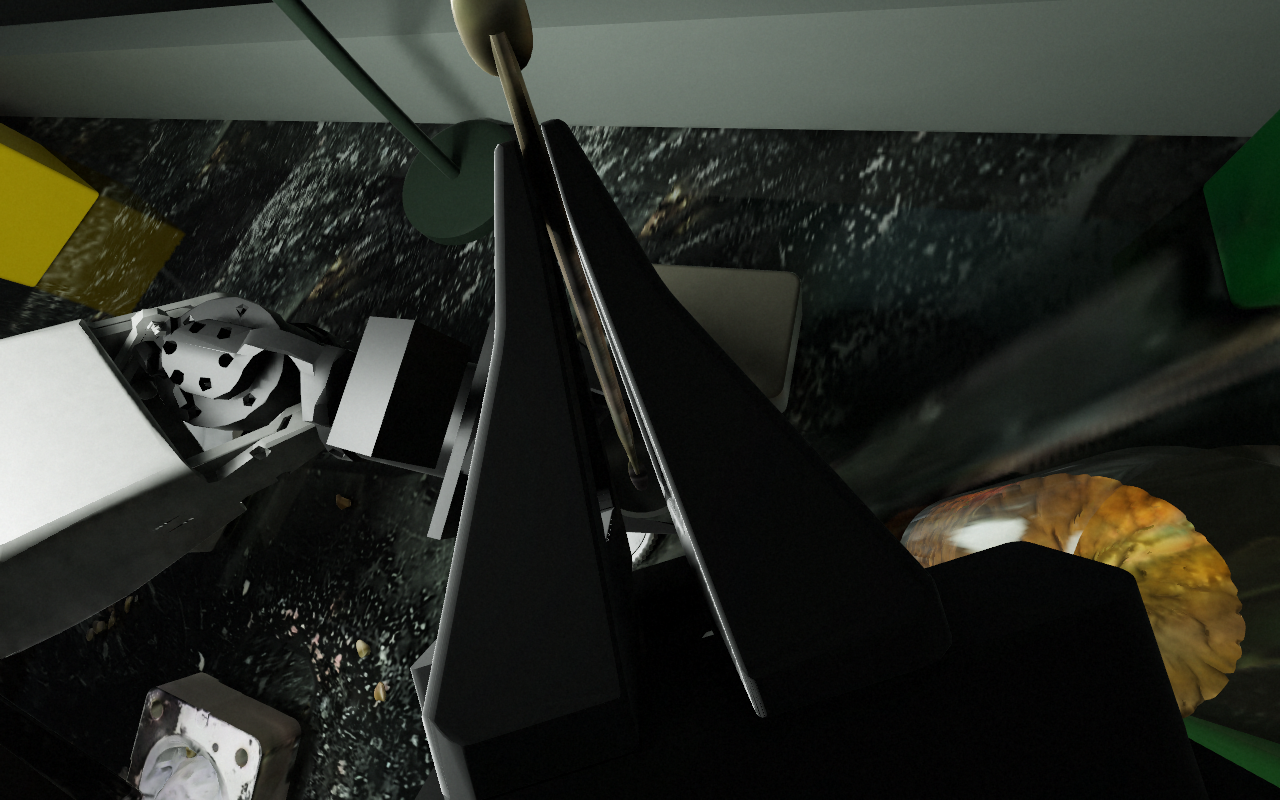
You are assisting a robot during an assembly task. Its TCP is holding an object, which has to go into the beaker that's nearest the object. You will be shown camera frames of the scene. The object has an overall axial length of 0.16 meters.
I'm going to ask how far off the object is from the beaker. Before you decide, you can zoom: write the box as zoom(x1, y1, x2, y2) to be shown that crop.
zoom(480, 350, 810, 680)
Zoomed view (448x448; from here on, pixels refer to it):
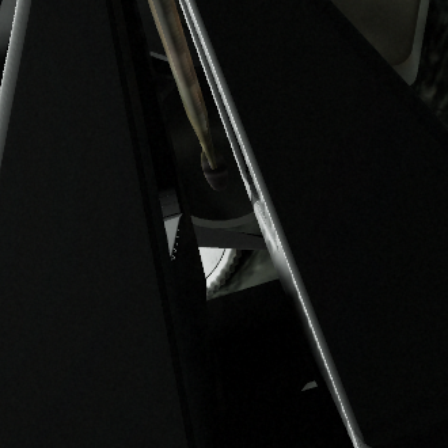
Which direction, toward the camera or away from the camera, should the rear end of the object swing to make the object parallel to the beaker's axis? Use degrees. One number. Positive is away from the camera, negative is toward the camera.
+1
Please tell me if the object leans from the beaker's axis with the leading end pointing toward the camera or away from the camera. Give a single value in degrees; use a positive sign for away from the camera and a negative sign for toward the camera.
+1
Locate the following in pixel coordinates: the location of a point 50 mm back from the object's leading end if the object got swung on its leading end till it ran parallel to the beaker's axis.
(153,173)
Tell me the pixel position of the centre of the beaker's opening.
(219,142)
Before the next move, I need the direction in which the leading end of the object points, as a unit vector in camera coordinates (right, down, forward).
[0.13, 0.53, 0.84]
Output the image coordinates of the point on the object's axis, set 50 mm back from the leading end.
(192,99)
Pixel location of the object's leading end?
(222,191)
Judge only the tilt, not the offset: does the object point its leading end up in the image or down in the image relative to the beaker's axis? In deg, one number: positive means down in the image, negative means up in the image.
+20
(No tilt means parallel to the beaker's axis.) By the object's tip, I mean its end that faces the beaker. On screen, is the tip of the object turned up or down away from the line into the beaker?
down
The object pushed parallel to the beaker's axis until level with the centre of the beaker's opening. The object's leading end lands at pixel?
(222,191)
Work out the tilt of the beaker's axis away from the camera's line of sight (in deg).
18 degrees
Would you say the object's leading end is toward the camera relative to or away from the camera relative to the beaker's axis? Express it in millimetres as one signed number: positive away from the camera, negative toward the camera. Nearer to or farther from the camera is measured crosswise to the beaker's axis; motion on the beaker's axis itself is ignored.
-5.7
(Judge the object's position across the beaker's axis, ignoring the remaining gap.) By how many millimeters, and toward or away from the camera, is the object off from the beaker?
5.7 mm toward the camera.
